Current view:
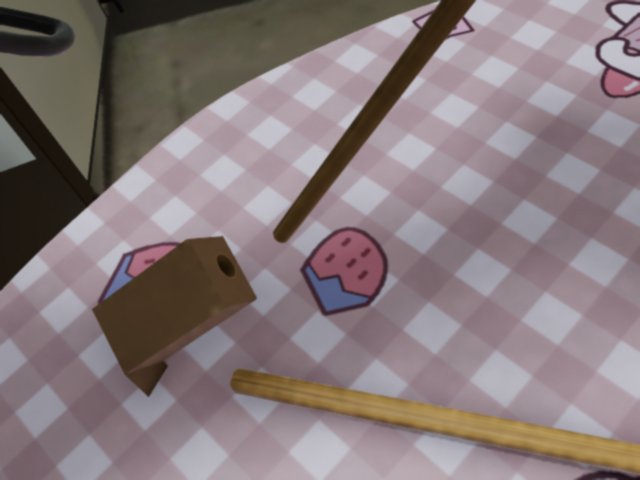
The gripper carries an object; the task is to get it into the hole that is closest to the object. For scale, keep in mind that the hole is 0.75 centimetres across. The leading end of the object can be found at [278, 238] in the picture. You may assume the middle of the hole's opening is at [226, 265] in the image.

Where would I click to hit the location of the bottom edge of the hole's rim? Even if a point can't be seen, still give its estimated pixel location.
[233, 276]
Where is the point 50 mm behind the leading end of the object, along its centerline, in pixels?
[382, 100]
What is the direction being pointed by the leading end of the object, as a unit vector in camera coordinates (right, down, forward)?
[-0.54, 0.68, 0.50]
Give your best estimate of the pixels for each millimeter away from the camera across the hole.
1.7
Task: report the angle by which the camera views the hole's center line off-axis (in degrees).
61 deg
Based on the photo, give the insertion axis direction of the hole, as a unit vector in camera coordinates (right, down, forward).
[-0.78, 0.52, 0.36]
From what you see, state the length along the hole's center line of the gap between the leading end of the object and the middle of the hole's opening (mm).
15.1 mm
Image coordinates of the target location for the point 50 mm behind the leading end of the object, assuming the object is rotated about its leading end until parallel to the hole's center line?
[425, 136]
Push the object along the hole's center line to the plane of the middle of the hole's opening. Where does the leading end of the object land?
[239, 265]
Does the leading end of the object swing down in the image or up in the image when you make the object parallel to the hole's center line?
up
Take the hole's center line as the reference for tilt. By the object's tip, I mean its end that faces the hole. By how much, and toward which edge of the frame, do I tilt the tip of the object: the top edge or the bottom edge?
16° toward the top edge
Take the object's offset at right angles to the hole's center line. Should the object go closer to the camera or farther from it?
Closer
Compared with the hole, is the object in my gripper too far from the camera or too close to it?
It's too far from the camera.
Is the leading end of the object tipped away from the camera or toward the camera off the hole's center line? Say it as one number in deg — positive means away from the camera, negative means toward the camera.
9
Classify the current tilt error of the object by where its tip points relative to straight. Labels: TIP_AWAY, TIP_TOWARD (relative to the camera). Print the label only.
TIP_AWAY
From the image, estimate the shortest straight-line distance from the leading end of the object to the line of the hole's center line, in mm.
7.2 mm
